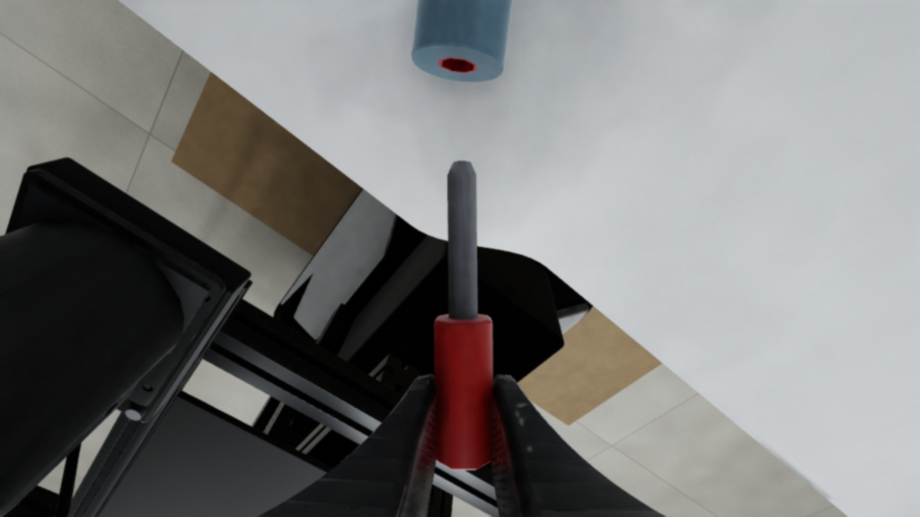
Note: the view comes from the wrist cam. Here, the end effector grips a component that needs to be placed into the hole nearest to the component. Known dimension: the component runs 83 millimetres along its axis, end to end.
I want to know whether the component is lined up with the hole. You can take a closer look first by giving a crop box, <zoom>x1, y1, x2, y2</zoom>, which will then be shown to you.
<zoom>260, 0, 600, 340</zoom>
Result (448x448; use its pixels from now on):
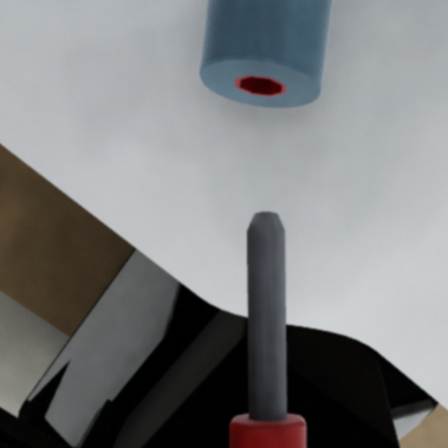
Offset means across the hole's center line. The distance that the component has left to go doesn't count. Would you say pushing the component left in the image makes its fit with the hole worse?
No
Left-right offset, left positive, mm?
-4.3 mm
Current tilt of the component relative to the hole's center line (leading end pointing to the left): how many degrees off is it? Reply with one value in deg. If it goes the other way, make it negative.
7.4
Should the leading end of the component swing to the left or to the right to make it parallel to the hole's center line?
Right
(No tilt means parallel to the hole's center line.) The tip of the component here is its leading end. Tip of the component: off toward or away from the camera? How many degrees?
Away, 4.5°
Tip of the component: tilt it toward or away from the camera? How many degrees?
Toward, 4.5°
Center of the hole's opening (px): (260,86)
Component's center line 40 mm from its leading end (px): (267,402)
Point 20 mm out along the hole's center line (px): (248,185)
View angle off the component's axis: 78.1 degrees
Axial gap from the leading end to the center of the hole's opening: 25.4 mm
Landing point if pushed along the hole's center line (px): (281,89)
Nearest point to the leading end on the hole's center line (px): (245,211)
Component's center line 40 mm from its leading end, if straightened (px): (243,398)
